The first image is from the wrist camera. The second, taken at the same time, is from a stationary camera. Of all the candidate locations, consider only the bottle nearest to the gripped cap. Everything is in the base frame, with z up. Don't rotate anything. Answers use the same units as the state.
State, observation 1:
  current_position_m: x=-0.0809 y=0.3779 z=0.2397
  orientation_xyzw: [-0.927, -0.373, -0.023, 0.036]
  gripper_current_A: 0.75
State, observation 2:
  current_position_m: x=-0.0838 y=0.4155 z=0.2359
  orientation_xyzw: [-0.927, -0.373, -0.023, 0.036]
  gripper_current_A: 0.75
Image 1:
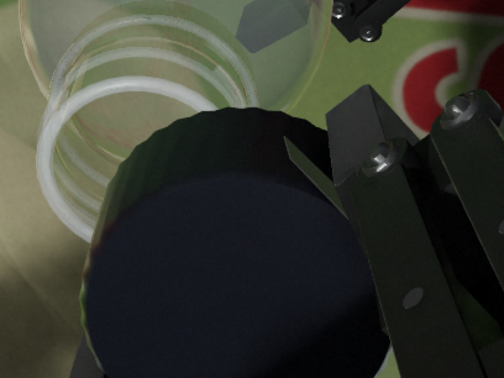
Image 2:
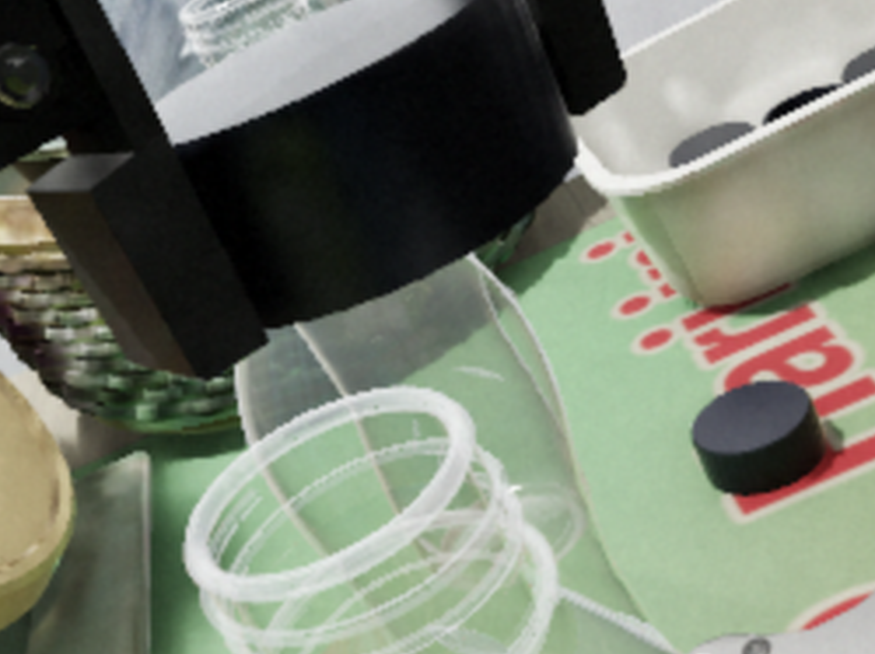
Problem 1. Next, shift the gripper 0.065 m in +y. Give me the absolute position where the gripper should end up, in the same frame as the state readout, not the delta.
x=-0.0838 y=0.4805 z=0.2359
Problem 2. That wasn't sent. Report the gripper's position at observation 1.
x=-0.0809 y=0.3779 z=0.2397
